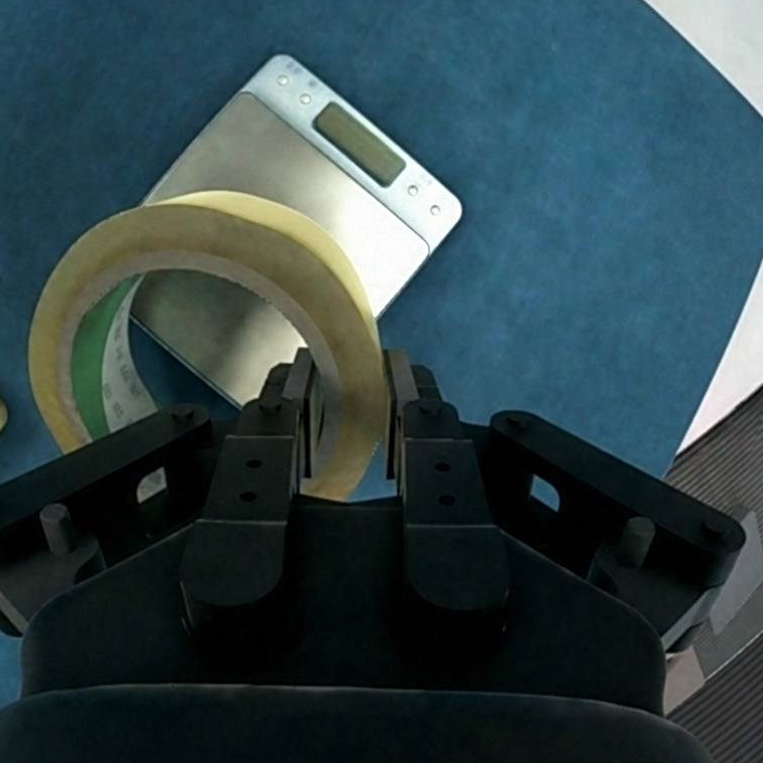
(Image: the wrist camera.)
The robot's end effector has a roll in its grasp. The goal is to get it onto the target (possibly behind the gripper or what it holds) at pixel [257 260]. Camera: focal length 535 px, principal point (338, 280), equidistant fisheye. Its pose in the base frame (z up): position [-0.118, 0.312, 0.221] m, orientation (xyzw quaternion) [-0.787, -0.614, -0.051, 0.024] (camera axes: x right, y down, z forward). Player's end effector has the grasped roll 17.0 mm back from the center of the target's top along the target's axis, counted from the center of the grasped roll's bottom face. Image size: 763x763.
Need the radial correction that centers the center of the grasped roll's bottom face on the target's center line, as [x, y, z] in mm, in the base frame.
[-25.7, 17.6, 0.0]
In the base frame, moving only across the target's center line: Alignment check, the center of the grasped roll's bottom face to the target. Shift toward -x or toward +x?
-x
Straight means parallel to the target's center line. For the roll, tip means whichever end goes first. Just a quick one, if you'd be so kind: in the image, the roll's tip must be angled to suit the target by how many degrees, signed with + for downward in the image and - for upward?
+12.1°
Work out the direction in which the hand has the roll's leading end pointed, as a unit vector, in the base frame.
[-0.17, 0.18, -0.97]
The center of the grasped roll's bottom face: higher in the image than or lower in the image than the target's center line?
Lower
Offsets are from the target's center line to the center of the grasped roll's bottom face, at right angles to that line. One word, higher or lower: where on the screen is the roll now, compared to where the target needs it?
lower
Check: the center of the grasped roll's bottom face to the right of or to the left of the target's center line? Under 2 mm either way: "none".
Left
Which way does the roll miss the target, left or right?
left
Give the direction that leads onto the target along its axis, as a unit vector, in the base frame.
[0.00, 0.00, -1.00]
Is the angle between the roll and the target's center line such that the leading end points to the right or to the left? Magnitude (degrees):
7.4° right
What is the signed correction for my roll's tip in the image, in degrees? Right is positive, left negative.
-7.4°
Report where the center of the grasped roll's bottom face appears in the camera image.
(225, 343)
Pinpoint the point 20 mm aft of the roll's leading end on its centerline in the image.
(211, 365)
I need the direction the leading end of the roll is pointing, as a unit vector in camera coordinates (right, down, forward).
[0.02, -0.23, 0.97]
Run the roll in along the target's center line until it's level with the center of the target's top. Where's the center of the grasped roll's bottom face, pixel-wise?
(229, 337)
